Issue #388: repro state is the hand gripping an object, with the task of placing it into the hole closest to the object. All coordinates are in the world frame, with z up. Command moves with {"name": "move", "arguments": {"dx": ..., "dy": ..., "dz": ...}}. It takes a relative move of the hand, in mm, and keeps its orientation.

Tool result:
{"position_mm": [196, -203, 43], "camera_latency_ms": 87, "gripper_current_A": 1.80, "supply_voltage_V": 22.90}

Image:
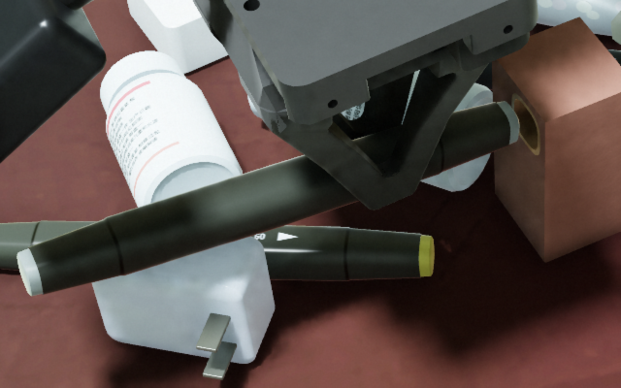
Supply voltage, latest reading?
22.90 V

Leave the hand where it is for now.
{"name": "move", "arguments": {"dx": 0, "dy": 0, "dz": 0}}
